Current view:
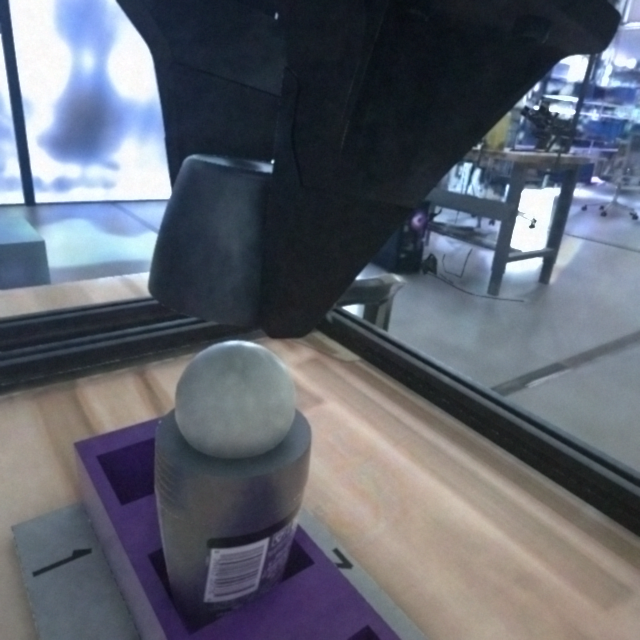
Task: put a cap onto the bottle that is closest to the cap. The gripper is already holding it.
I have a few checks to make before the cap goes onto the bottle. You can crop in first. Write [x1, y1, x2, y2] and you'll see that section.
[80, 140, 410, 470]
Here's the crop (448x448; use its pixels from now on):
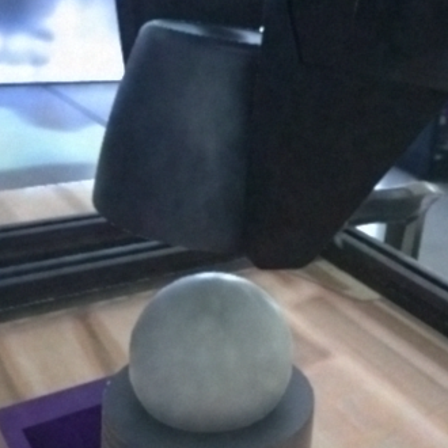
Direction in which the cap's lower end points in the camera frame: [-0.16, 0.92, 0.35]

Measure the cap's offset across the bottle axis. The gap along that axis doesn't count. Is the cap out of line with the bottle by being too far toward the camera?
Yes
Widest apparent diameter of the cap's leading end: 249 px
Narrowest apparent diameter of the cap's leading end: 80 px
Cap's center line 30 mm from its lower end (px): (238, 41)
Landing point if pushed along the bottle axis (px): (218, 288)
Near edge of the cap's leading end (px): (220, 254)
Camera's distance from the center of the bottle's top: 13.8 cm

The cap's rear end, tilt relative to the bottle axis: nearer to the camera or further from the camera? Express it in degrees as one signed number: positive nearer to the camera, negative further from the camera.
-1.5

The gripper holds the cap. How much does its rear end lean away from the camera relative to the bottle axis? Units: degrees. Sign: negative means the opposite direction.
+1.5

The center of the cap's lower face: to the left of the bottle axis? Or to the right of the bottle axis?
Right
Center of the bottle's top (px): (213, 281)

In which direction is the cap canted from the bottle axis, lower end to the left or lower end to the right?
Left
